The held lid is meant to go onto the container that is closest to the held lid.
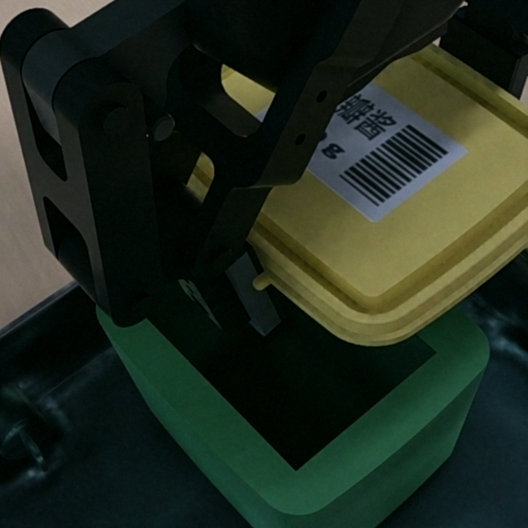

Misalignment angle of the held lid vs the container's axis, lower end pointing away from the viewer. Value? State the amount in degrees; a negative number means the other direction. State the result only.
+1
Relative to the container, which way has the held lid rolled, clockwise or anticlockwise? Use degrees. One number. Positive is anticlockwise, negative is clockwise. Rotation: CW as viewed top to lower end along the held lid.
+1
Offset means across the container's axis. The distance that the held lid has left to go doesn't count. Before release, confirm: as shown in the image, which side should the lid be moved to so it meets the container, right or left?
Left
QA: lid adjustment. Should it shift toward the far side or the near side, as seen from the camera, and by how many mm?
Near side, 21.3 mm
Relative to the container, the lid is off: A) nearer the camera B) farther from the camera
B
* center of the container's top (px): (285, 324)
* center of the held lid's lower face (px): (346, 161)
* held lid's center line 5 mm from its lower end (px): (346, 146)
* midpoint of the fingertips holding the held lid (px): (356, 238)
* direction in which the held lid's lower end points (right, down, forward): [0.11, 0.61, 0.78]
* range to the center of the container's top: 26.0 cm
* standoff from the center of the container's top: 34.8 mm
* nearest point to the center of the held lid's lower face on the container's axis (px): (276, 238)
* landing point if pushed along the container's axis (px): (348, 251)
